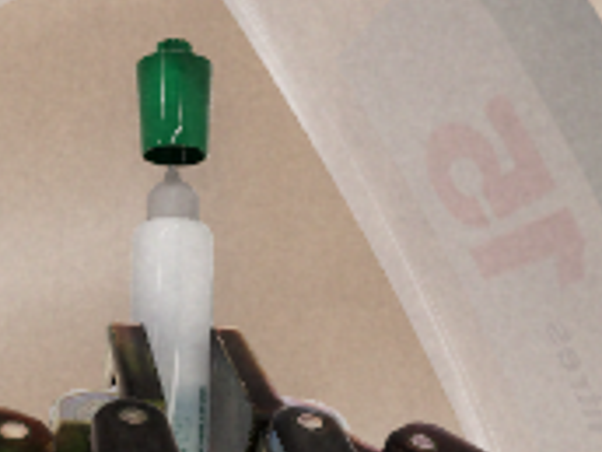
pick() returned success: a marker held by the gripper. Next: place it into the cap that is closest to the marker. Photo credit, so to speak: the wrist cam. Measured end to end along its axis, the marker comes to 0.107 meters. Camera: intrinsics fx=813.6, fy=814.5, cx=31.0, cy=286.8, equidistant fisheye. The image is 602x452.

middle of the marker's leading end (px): (172, 165)
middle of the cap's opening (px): (174, 156)
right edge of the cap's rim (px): (205, 156)
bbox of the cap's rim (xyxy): [143, 145, 205, 166]
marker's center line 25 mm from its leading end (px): (172, 273)
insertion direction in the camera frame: [0.05, -0.98, 0.18]
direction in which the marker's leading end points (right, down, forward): [0.06, -0.97, 0.25]
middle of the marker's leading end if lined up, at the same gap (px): (174, 161)
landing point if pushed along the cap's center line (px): (172, 159)
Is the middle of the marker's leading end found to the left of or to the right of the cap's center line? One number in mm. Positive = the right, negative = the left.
-0.5
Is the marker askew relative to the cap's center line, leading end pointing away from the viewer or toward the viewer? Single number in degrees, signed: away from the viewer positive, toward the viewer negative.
+4
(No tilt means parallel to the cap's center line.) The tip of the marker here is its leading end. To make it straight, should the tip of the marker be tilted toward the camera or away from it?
The tip should be tilted 4° toward the camera.
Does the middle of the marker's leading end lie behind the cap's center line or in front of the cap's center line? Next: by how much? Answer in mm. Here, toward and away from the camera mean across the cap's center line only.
Can't tell exactly from this view: somewhere between 0.0 mm and 10.0 mm behind. I'd look again from closer, or from another side.
